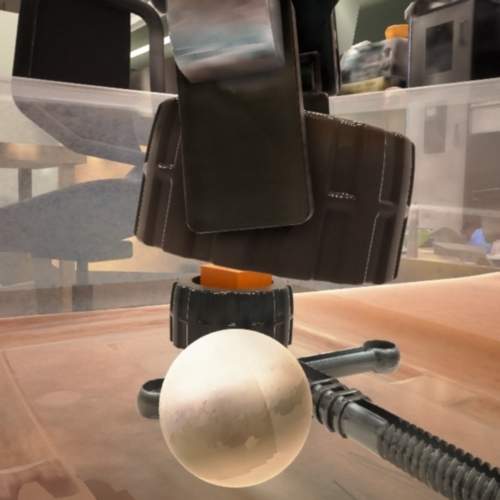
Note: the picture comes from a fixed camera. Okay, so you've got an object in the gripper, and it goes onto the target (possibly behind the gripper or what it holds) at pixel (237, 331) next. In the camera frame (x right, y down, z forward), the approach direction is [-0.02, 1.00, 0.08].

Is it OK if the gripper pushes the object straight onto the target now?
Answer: No. Swing the object's upper end 8 deg to the left and 2 deg further from the camera, pivoting on its bottom. Move the object 6.1 mm to the left and 1.0 mm further from the camera. Then slide it straight on.
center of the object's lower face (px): [264, 256]
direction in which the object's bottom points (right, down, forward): [-0.16, 0.98, 0.11]
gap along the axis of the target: 18.1 mm
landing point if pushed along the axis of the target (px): [262, 333]
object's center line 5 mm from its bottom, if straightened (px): [264, 235]
